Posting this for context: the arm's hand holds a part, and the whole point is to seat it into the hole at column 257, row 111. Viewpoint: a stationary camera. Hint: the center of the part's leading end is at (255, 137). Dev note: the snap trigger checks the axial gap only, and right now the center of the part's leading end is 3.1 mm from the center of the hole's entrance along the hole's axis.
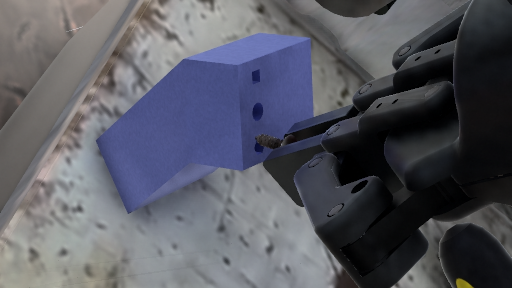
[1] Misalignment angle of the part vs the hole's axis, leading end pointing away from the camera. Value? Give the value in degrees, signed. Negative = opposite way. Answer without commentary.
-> 1

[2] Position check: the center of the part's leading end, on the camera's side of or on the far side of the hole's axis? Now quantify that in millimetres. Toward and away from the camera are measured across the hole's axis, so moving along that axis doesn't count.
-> 3.5 mm to the camera's side

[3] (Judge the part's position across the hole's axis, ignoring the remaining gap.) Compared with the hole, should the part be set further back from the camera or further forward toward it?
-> Further back

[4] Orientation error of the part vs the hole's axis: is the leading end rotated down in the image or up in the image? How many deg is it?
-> 8 degrees up

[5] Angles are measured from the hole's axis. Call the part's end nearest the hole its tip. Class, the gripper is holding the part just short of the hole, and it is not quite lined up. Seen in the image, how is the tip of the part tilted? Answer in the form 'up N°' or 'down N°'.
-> up 8°

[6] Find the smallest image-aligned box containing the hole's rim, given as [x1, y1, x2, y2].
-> [252, 102, 263, 120]

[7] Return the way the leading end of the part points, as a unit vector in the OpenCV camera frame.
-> [-0.78, -0.25, 0.58]

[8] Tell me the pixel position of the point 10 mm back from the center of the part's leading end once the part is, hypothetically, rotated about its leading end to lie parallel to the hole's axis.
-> (279, 141)

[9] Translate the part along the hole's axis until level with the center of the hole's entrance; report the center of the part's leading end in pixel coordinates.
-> (248, 136)
